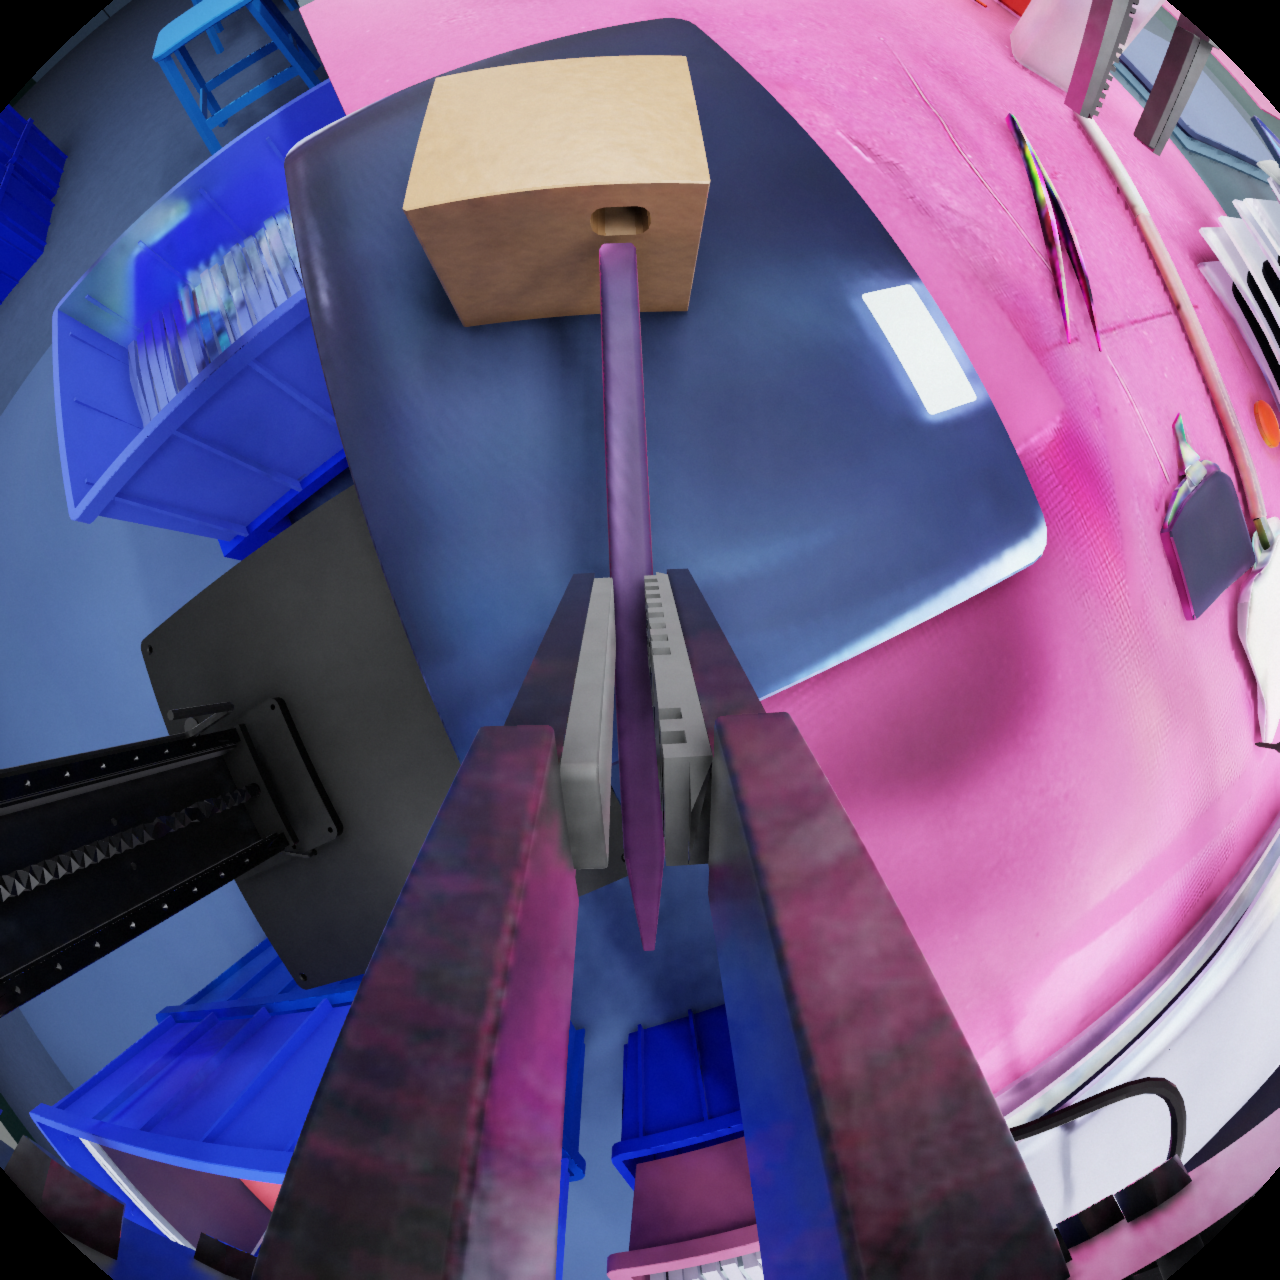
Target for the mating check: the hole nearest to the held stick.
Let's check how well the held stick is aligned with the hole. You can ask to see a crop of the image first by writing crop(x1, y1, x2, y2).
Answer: crop(510, 170, 720, 380)
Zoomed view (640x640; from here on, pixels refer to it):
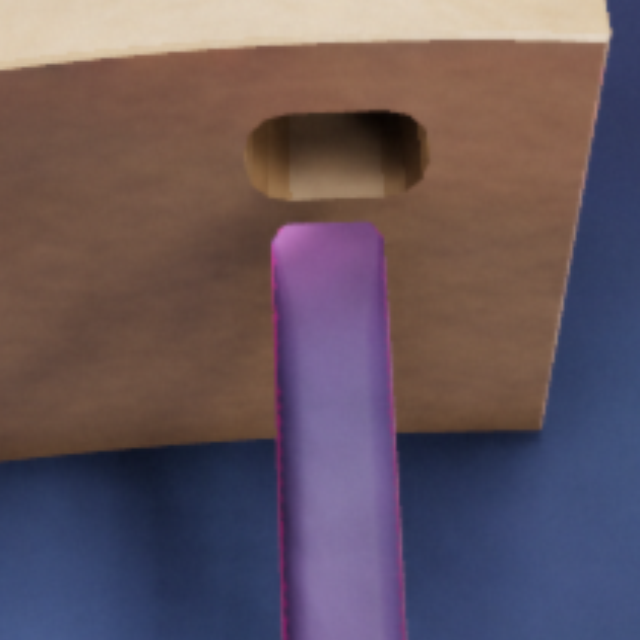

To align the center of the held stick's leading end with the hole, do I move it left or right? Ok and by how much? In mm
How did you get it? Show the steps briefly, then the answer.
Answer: Leading end at x=327, y=226, hole at x=337, y=156
Gap along the axis ≈ 5.1 mm
Pushed straight in, it lands at x=324, y=173
Its miss has a component of 13.3 px left
Scale that way ≈ 15.13 px/mm
Offset = 13.3 / 15.13 = 0.9 mm
So: right, 0.9 mm

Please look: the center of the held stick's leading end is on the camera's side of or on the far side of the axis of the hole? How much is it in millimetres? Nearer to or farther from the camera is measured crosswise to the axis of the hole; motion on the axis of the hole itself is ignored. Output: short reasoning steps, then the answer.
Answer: Leading end at x=327, y=226, hole at x=337, y=156
Gap along the axis ≈ 5.1 mm
Pushed straight in, it lands at x=324, y=173
Its miss has a component of 16.4 px away from the camera
Scale that way ≈ 9.28 px/mm
Offset = 16.4 / 9.28 = 1.8 mm
So: far side, 1.8 mm

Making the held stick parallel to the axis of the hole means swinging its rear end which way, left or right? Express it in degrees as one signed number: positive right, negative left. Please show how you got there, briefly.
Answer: Leading end at x=327, y=226
20 mm back along its center line: x=337, y=471
If it were straight, that would be at x=338, y=465
The difference has a component of 1.5 px left
At about 16.42 px/mm, that's 1.5 / 16.42 = 0.1 mm
Its rear end leans asin(0.1 / 20) = 0° that way
So: 0

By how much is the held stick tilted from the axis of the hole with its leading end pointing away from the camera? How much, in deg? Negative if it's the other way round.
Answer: -2
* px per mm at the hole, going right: 15.2
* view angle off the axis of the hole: 48 deg
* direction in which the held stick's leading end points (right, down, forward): [-0.05, -1.00, -0.02]
